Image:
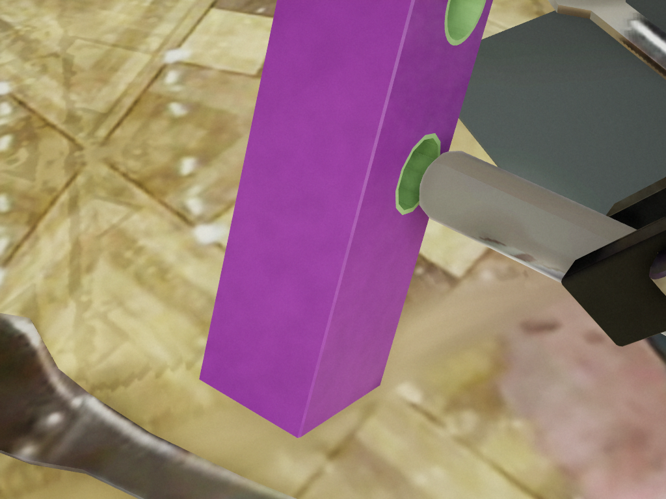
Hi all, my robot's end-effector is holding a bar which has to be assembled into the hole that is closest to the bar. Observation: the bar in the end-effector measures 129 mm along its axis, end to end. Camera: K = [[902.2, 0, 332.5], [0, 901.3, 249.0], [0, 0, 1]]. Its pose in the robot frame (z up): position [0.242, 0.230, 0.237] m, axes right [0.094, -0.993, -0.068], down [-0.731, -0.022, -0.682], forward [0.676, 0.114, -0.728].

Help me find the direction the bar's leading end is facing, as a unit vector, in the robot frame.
[0.51, 0.86, 0.07]

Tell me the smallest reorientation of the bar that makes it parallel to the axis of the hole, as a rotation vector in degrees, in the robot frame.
[-4, 2, 1]

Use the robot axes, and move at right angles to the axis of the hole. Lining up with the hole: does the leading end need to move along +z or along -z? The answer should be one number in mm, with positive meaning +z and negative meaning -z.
0

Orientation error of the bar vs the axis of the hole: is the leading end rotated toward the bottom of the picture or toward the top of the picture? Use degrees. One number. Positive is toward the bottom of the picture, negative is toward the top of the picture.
-3

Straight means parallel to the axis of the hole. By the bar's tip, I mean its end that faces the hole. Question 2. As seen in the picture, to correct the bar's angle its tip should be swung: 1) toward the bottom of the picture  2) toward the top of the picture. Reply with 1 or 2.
1
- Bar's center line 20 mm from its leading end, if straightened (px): (493, 202)
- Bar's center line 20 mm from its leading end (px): (492, 207)
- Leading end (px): (426, 175)
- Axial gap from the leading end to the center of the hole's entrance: 2 mm
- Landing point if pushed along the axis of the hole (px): (419, 172)

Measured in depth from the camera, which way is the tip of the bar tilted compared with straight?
Toward the camera

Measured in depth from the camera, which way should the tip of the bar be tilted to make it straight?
Away from the camera
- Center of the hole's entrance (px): (418, 174)
